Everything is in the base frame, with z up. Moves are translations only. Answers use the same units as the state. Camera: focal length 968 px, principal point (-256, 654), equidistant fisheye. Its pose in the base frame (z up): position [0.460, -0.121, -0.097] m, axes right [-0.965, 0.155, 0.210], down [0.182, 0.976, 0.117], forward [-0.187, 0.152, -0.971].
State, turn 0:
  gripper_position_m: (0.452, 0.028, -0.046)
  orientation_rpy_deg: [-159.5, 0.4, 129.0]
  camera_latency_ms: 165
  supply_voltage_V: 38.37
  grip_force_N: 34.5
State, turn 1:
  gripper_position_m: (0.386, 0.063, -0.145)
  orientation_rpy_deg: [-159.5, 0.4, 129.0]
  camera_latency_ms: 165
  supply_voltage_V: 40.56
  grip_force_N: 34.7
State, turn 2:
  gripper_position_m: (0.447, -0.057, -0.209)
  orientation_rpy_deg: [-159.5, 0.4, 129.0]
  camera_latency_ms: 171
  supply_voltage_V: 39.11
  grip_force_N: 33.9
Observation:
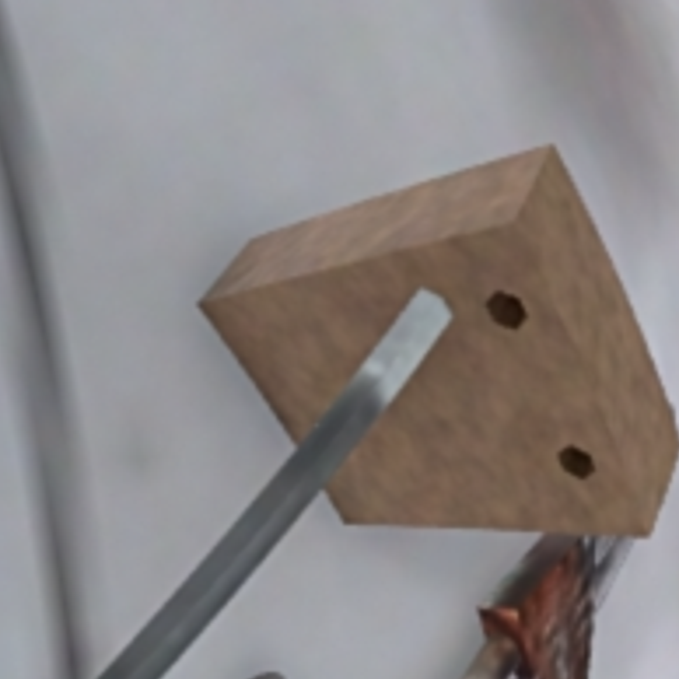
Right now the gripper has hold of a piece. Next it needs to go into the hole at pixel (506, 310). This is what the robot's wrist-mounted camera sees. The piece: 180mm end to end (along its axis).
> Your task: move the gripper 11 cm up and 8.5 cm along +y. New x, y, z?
(0.447, 0.028, -0.099)
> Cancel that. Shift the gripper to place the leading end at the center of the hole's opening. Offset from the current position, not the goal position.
(-0.030, -0.001, -0.006)
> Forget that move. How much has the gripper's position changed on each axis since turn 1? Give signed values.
(0.061, -0.120, -0.064)
